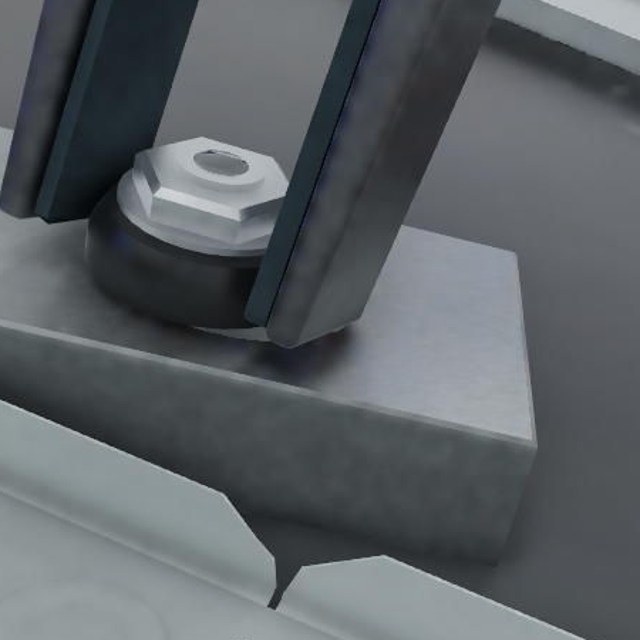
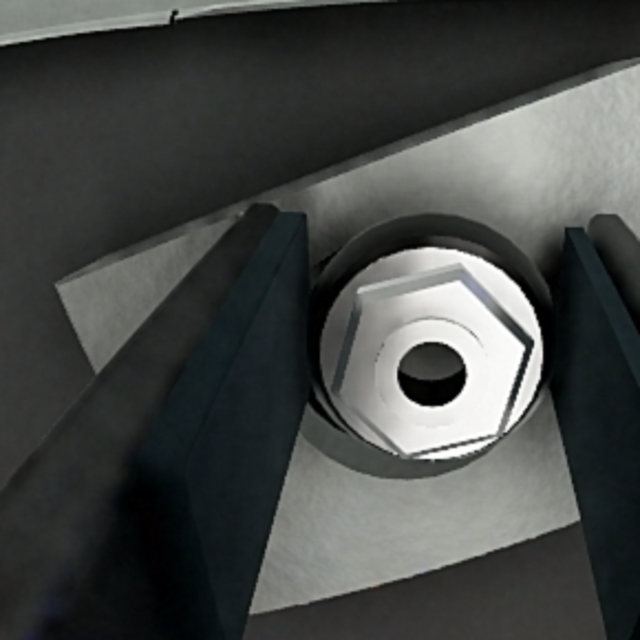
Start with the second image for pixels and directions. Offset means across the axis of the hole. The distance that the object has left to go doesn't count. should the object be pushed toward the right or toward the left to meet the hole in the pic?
toward the left
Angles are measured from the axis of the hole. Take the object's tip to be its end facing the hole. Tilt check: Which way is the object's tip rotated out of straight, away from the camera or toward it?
The tip is rotated 4° away from the camera.
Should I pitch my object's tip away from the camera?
No.
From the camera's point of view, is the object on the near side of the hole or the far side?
The near side.
